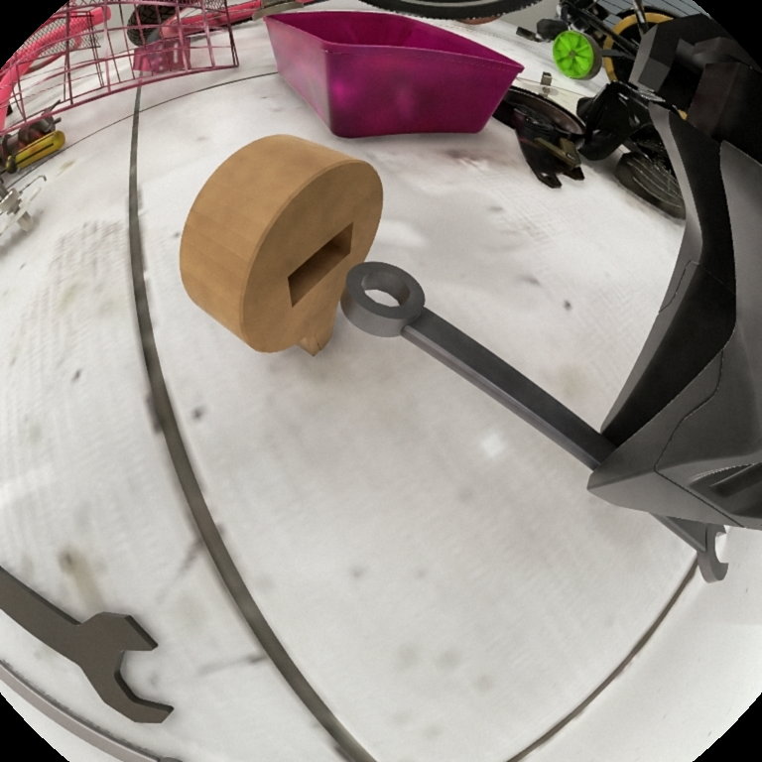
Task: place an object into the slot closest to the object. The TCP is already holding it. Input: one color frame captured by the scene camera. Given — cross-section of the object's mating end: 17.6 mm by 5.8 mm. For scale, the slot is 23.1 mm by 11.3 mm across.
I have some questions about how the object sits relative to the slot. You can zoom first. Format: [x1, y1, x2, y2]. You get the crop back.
[190, 120, 660, 590]
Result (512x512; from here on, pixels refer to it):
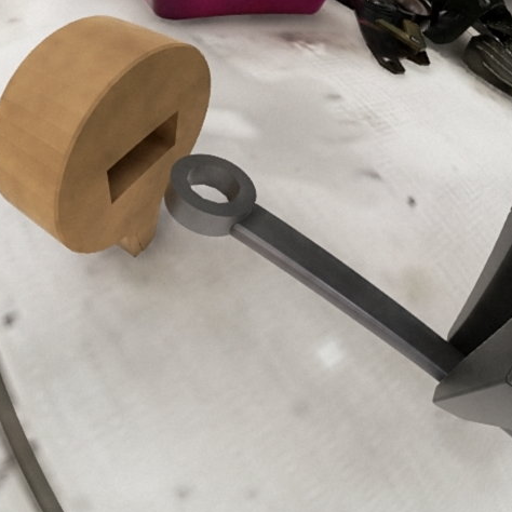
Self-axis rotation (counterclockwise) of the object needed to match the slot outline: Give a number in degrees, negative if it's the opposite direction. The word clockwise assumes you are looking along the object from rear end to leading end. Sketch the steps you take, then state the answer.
Across its leading end, its midline runs from (171, 181) to (177, 160)
Matched to the slot, that would run from (173, 179) to (175, 162)
So it's rolled about 13° clockwise
Answer: 13
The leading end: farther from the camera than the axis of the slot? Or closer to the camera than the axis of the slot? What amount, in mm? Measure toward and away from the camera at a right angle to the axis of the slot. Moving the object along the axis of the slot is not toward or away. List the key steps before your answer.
Leading end at (174, 171), slot at (145, 155)
Gap along the axis ≈ 8.7 mm
Pushed straight in, it lands at (141, 151)
Its miss has a component of 5.1 px closer to the camera
Scale that way ≈ 2.02 px/mm
Offset = 5.1 / 2.02 = 2.5 mm
Answer: closer, 2.5 mm
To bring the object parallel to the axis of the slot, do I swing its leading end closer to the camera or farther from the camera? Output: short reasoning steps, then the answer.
If it were straight, the object would be seen about 69° from end-on
It's seen about 72° from end-on
Its rear end leans 72 - 69 = 3° farther from the camera, so its leading end points closer to the camera
Answer: farther
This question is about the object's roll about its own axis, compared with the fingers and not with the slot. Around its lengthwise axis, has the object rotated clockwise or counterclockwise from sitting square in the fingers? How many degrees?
clockwise, 8°
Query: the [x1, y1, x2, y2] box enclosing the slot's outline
[106, 110, 178, 204]
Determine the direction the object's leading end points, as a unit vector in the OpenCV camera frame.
[-0.83, -0.55, 0.06]
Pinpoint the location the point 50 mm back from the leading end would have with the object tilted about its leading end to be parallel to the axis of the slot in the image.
(382, 309)
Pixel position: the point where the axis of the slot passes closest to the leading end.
(177, 174)
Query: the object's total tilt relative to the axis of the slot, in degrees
3°
